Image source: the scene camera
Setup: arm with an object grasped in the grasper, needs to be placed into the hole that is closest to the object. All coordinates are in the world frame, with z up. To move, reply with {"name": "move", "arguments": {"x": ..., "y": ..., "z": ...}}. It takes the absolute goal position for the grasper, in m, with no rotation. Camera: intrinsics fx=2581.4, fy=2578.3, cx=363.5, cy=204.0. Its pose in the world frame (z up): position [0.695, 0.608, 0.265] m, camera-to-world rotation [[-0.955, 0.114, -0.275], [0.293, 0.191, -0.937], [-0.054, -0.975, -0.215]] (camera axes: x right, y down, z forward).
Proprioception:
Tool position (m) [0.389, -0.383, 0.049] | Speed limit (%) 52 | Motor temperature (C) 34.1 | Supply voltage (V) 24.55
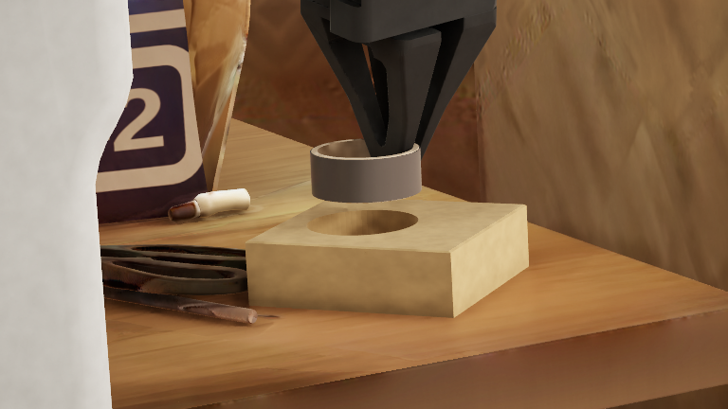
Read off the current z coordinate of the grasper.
0.049 m

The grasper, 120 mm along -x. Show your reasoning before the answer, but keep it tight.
Now at [0.389, -0.383, 0.049]
Move by [-0.120, 0.000, 0.000]
x: 0.389 - 0.120 = 0.269
y: -0.383 + 0.000 = -0.383
z: 0.049 + 0.000 = 0.049
So: {"name": "move", "arguments": {"x": 0.269, "y": -0.383, "z": 0.049}}
